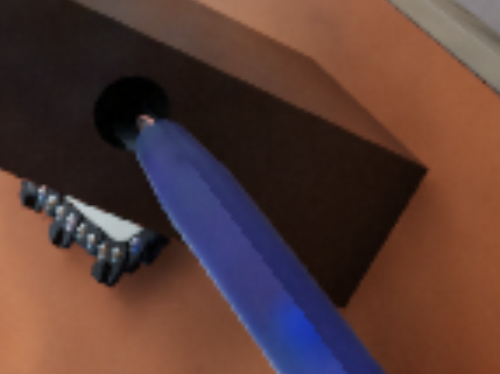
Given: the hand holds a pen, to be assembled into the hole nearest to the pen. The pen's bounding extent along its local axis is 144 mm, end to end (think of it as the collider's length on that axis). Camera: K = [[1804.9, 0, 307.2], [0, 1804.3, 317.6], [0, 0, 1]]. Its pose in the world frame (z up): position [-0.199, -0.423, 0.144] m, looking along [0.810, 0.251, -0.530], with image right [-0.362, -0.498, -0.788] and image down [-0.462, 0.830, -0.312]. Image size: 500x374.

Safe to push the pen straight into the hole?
No. Tilt the pen's tail end 3° to the left and 3° toward the top of the picture, pivoting on its leading end. Then slide it straight in.

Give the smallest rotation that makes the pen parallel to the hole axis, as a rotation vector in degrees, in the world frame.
[0, 4, 1]
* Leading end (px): (141, 119)
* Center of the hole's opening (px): (131, 113)
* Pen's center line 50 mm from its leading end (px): (291, 304)
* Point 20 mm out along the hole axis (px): (177, 172)
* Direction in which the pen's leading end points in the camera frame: [-0.40, -0.50, 0.77]
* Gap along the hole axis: 3.5 mm
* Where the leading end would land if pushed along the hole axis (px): (133, 109)
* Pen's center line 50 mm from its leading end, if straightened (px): (271, 288)
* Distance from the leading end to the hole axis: 0.5 mm
